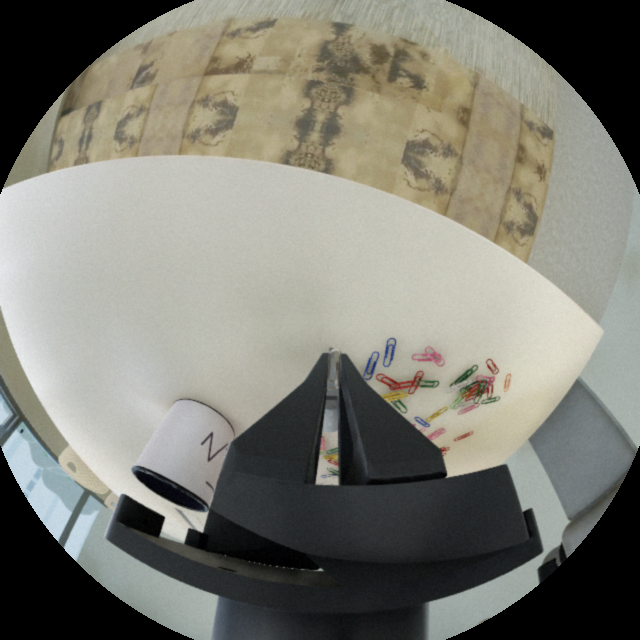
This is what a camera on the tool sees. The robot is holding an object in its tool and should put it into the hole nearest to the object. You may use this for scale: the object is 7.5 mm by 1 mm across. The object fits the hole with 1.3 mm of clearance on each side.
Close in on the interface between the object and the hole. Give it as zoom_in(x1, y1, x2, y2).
zoom_in(290, 340, 390, 440)
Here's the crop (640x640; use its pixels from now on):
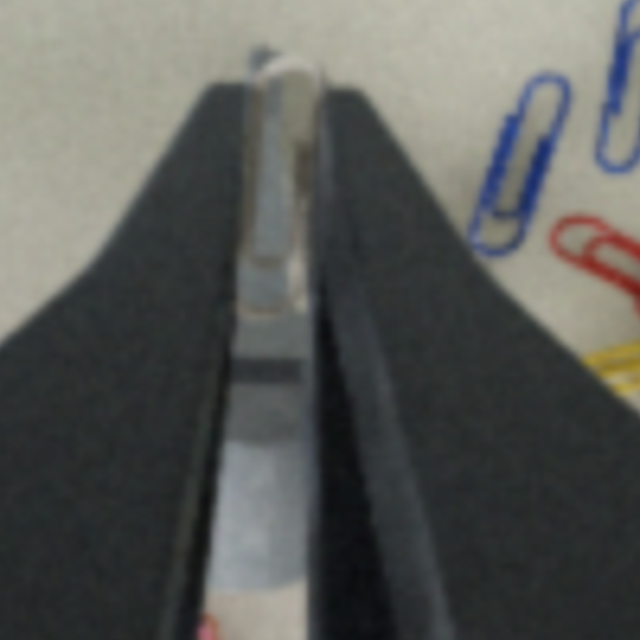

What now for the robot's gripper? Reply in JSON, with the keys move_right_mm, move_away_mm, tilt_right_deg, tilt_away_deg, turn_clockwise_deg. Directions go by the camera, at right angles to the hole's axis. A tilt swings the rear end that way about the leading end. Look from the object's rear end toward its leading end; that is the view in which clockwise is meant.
{"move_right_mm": -0.2, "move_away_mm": 0.8, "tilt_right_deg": -1, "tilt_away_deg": 0, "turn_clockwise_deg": 15}

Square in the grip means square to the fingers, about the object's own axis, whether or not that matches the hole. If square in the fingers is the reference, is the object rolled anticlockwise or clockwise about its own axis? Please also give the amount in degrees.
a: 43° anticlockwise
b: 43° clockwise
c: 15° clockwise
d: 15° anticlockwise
d
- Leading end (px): (265, 316)
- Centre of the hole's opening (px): (258, 370)
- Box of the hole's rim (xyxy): [203, 355, 314, 386]
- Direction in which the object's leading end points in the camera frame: [-0.03, 0.89, 0.45]
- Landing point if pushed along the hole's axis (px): (260, 376)
